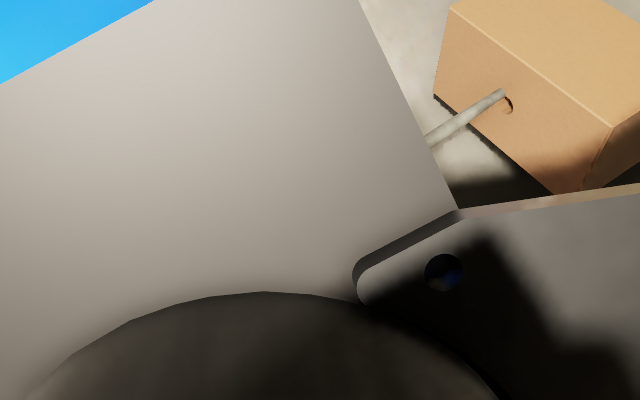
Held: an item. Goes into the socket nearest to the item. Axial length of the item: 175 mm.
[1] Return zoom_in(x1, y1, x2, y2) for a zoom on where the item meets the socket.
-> zoom_in(410, 30, 530, 150)
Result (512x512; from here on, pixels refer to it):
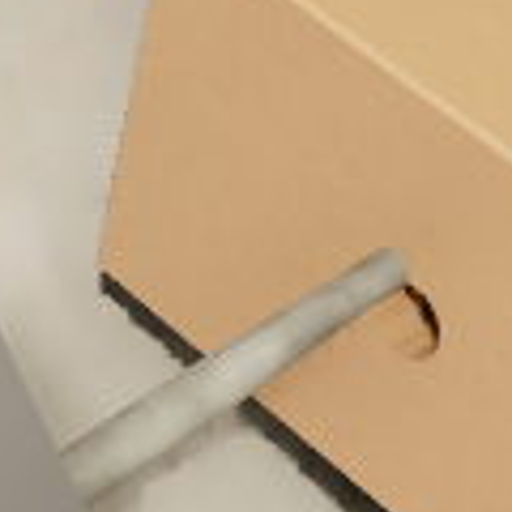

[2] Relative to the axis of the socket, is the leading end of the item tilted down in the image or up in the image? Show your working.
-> Leading end at (391, 266)
20 mm back along its center line: (182, 406)
If it were straight, that would be at (176, 385)
The difference has a component of 21.1 px down in the image
At about 15.08 px/mm, that's 21.1 / 15.08 = 1.4 mm
Its rear end leans asin(1.4 / 20) = 4° that way, so its leading end points up in the image
Answer: Up

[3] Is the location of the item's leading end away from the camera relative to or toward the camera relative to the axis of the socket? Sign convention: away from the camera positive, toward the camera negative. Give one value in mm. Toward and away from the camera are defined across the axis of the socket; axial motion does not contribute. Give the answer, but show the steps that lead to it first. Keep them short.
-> Leading end at (391, 266), socket at (407, 321)
Gap along the axis ≈ 1.0 mm
Pushed straight in, it lands at (402, 260)
Its miss has a component of 25.0 px toward the camera
Scale that way ≈ 9.63 px/mm
Offset = 25.0 / 9.63 = 2.6 mm
Answer: -2.6
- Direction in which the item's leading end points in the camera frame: [0.79, -0.52, 0.33]
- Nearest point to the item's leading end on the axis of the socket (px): (397, 327)
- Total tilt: 5 deg
